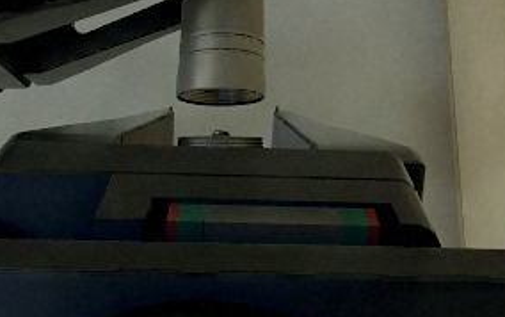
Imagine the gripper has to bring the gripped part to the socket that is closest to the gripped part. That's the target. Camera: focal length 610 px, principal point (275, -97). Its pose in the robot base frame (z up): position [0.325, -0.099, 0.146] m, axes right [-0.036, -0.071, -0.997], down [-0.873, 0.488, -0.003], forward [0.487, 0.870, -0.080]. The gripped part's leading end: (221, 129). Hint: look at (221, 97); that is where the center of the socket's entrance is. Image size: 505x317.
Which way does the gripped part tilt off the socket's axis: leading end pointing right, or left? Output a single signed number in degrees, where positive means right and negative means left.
+1
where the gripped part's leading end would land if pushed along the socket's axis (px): (222, 92)
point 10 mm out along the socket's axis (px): (220, 133)
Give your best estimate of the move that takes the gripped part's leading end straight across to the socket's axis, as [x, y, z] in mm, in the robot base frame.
[0.0, 6.9, 0.3]
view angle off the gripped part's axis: 88°
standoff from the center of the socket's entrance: 10.0 mm
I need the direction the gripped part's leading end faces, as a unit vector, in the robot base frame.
[0.99, -0.13, -0.03]
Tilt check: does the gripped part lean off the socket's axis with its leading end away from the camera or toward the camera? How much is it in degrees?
toward, 7°
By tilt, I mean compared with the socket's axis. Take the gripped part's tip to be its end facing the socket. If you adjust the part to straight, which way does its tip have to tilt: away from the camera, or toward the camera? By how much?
Away from the camera, 7 degrees
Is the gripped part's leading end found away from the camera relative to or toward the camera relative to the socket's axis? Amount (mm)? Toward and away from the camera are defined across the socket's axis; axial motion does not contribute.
Can't tell exactly from this view: somewhere between 9.0 mm toward and 2.0 mm away. I'd look again from closer, or from another side.
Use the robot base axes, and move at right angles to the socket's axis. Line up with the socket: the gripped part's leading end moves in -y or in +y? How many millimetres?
Hard to tell from this view: probably between 1.0 mm -y and 10.0 mm +y. I'd look again from closer, or from another side.
